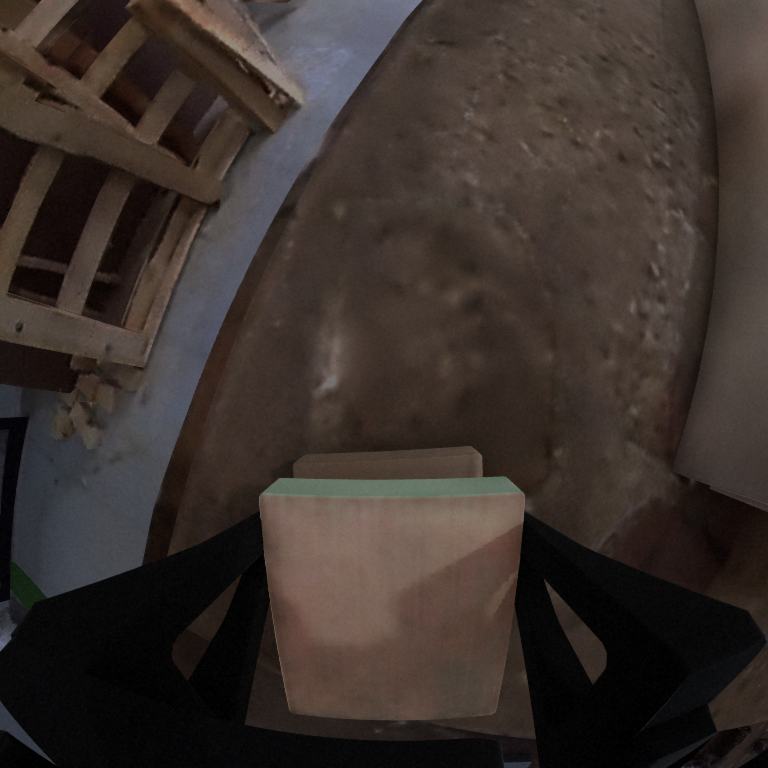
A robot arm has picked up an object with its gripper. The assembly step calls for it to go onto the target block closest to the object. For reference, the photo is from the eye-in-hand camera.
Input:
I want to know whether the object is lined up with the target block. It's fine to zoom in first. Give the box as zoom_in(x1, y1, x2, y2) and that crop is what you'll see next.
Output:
zoom_in(200, 370, 580, 750)
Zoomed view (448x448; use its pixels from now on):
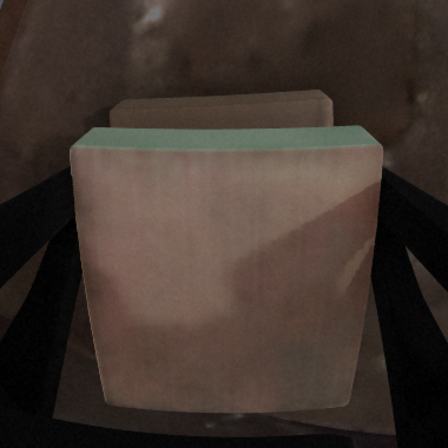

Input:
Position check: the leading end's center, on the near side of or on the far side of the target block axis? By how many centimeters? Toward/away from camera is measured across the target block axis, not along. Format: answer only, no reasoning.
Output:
0.07 cm to the far side

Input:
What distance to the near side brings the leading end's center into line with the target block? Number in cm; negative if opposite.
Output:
0.07

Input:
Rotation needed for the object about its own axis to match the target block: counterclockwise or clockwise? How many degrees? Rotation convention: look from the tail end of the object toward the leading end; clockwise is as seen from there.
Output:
3 degrees counterclockwise

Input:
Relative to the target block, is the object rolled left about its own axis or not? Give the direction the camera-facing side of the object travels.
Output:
No

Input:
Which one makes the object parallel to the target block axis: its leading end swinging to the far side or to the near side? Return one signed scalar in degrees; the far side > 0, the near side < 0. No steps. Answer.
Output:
1

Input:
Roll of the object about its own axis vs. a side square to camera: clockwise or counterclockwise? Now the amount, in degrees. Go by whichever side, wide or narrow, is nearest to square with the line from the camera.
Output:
1 degree counterclockwise

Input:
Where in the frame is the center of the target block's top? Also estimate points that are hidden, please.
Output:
(226, 229)

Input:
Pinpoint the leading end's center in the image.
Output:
(227, 272)

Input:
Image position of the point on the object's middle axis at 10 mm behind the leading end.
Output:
(226, 292)

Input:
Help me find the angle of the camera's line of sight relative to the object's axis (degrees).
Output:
33

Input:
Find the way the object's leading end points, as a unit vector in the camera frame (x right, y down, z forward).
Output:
[0.03, -0.02, 1.00]

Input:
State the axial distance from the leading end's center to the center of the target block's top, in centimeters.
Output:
2.62

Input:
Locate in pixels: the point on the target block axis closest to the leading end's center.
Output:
(225, 270)

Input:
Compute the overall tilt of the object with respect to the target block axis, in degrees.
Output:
1
